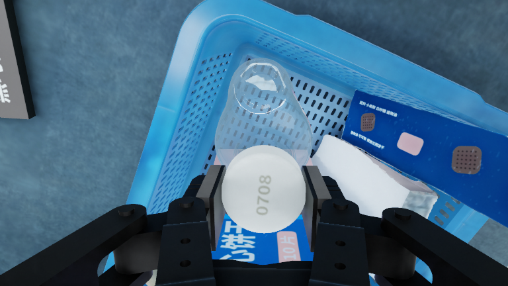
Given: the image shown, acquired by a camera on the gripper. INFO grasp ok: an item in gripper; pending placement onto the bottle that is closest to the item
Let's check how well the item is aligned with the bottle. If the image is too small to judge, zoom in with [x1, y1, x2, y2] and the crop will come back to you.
[200, 120, 360, 280]
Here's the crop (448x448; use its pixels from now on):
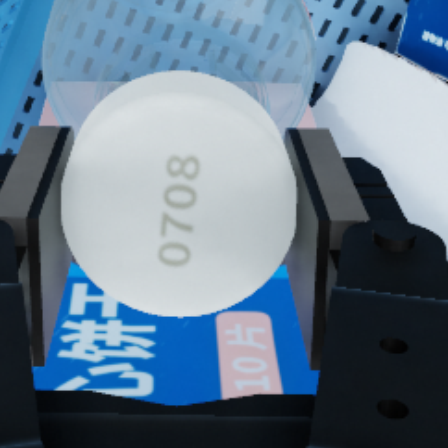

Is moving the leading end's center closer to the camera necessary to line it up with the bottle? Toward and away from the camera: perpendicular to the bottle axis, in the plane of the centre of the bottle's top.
no

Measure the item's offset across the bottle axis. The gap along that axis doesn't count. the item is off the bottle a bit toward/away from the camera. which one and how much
toward, 3 mm

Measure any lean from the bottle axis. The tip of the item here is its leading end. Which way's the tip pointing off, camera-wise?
Away from the camera.

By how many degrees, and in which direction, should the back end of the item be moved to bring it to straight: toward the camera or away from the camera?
10°, away from the camera

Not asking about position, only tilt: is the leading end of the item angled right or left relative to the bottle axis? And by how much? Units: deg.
1° right
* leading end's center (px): (178, 173)
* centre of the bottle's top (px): (182, 141)
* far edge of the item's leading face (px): (182, 272)
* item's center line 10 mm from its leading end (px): (178, 195)
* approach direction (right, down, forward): [0.01, -0.40, 0.92]
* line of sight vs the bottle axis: 28°
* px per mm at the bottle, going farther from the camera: 4.8
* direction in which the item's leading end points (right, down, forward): [0.03, -0.24, 0.97]
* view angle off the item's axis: 20°
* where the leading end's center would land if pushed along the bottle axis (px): (177, 128)
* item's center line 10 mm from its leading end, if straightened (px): (179, 205)
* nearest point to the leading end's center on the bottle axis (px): (184, 187)
